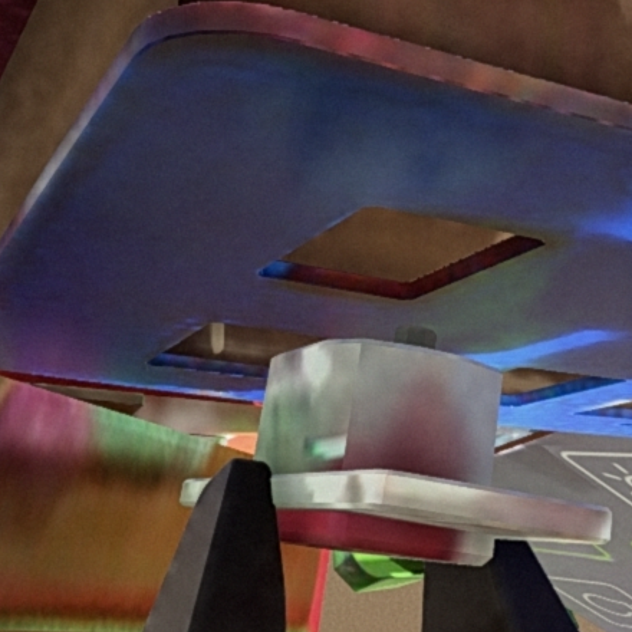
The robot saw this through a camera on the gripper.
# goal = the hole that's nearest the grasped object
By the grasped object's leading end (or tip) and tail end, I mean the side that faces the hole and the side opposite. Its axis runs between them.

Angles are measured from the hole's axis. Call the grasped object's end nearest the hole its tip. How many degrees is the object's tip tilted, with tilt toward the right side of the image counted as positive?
4°
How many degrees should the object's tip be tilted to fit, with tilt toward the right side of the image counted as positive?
-4°
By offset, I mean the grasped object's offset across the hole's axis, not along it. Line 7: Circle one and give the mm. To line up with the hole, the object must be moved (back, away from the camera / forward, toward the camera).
Forward, toward the camera, 1.7 mm
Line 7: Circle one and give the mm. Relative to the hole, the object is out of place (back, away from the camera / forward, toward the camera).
Back, away from the camera, 1.7 mm
